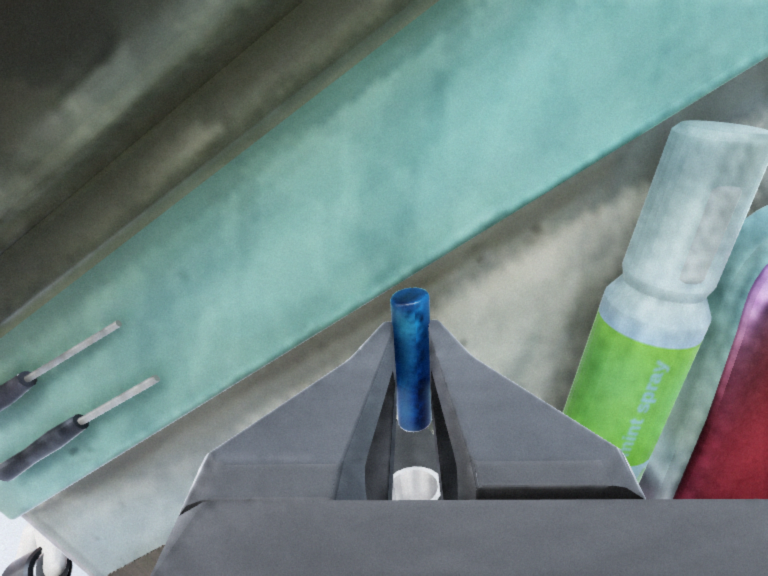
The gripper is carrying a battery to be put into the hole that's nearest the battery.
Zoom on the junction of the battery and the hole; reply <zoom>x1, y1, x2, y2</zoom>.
<zoom>300, 300, 560, 560</zoom>
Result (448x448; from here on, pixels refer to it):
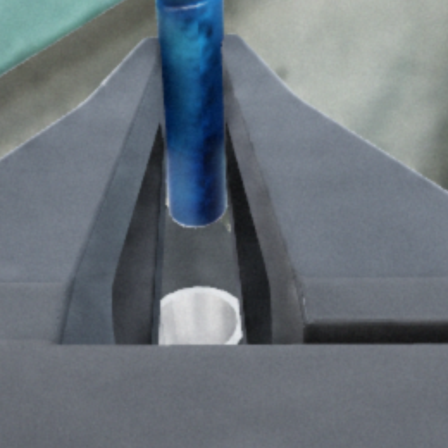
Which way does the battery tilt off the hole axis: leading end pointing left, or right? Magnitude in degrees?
3° left
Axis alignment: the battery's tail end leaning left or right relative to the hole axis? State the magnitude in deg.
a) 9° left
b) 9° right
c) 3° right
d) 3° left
c
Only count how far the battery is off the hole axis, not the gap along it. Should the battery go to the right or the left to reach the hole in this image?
The left
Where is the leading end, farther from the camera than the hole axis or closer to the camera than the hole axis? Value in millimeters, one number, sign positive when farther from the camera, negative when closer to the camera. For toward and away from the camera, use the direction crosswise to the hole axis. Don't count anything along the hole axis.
2.3
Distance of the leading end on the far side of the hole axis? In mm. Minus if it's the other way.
2.3
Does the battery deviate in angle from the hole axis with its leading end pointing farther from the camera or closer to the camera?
Farther
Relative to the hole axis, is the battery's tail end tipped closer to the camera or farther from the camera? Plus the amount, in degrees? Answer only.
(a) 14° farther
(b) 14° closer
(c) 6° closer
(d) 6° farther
c
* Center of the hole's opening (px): (193, 323)
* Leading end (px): (198, 210)
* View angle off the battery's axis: 49°
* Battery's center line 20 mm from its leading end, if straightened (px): (186, 109)
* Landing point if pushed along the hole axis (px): (210, 312)
